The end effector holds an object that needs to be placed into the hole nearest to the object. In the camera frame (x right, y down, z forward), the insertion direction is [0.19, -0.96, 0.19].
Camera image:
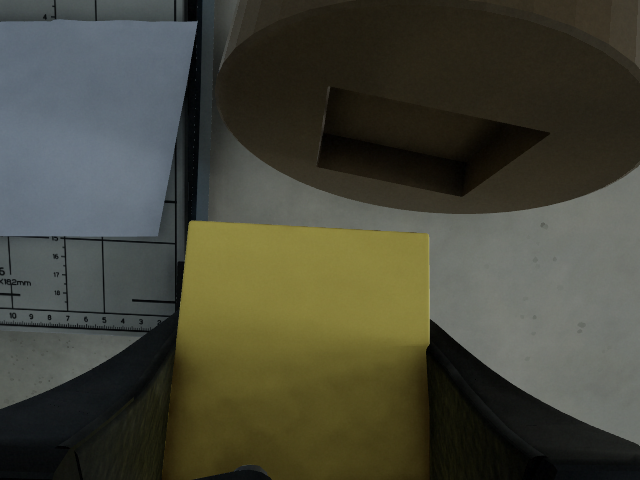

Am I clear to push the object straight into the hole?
Not yet. Tilt the object's rear end 8.6° to the left, pivoting on its leading end. Move the object 27 mm to the right and 2 mm away from the viewer. Then slide it straight in.

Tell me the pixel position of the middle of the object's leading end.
(307, 245)

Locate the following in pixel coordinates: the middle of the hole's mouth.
(409, 153)

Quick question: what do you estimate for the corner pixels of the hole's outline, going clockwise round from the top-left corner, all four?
(327, 85), (551, 133), (461, 197), (316, 166)

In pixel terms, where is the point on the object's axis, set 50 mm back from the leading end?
(299, 410)

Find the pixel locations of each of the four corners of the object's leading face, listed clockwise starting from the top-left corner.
(187, 219), (430, 231), (382, 261), (227, 253)

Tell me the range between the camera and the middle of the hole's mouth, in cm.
14.4 cm

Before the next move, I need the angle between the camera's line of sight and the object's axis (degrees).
80.5°

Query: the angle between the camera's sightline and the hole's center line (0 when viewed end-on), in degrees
65.2°

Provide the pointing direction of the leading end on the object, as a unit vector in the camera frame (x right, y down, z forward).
[0.04, -0.98, 0.18]

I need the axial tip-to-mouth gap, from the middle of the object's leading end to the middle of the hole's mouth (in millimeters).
38 mm

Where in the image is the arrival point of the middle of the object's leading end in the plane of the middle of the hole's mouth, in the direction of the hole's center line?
(329, 138)

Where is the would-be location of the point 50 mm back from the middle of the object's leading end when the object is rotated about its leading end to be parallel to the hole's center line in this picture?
(274, 407)

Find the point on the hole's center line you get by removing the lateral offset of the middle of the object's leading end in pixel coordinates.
(391, 261)
